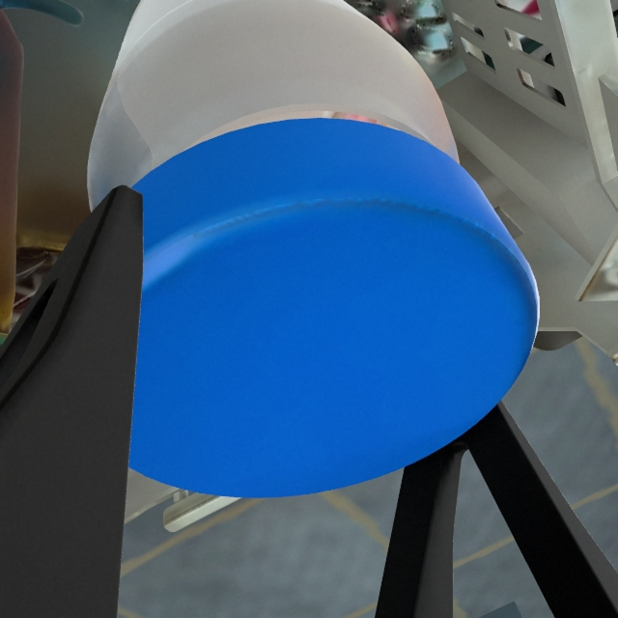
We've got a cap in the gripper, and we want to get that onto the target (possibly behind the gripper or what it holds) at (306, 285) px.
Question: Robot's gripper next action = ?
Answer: Tilt the cap's back end 3° to the right and 10° nearer to the camera, pivoting on its leading end. Shift the cap 2.9 mm to the right and 0.8 mm further from the camera. Then push it straight on.
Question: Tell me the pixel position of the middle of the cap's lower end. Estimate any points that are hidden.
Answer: [298, 310]
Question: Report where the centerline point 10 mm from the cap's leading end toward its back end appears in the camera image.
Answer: [307, 350]
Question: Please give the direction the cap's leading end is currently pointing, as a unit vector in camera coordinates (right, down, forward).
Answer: [-0.17, -0.71, 0.68]
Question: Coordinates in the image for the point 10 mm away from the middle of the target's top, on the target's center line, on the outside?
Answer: [315, 314]
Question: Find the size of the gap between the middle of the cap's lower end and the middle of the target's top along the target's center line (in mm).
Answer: 8.2 mm
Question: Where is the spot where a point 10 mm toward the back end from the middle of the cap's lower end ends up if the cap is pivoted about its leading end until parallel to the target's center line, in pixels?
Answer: [307, 342]
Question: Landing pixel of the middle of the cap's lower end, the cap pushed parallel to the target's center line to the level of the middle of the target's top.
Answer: [291, 286]
